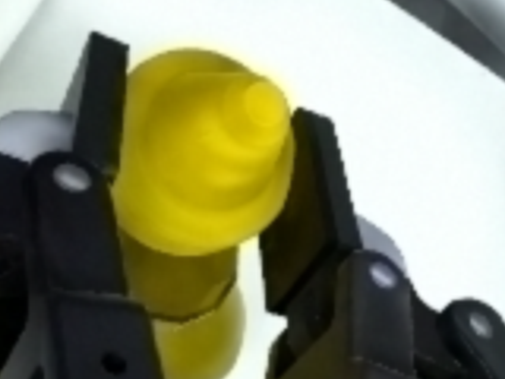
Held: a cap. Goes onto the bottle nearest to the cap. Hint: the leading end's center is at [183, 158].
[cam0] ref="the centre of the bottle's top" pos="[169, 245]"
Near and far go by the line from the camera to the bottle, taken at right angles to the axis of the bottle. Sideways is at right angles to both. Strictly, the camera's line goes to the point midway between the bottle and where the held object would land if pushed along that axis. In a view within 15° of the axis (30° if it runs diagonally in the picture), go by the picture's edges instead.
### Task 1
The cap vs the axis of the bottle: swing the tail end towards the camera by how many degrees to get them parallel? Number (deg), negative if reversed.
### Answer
-9

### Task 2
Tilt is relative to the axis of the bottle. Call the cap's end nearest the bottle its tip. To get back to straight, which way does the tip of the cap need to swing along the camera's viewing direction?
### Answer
Toward the camera

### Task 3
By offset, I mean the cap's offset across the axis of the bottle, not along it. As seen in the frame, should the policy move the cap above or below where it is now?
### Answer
Below

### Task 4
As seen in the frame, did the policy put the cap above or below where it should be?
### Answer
Above

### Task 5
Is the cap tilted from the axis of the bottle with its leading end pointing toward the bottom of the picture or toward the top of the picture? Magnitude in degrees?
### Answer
up, 5°

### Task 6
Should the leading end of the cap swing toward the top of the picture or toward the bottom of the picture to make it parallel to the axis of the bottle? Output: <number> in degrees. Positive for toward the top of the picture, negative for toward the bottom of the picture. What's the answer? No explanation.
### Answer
-5

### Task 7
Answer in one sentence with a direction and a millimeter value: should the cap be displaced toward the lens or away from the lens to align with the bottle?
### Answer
It should be displaced 8.9 mm toward the lens.

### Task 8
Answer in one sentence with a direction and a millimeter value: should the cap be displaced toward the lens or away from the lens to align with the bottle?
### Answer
It should be displaced 8.9 mm toward the lens.

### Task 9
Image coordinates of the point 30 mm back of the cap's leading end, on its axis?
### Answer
[251, 113]

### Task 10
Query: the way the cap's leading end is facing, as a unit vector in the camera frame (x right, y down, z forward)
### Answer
[-0.34, 0.34, 0.88]

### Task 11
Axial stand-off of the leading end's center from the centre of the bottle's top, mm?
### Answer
11.8 mm

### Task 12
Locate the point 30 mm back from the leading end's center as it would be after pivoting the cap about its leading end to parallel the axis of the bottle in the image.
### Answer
[257, 84]

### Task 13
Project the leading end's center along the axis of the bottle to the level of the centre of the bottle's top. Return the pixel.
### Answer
[161, 181]
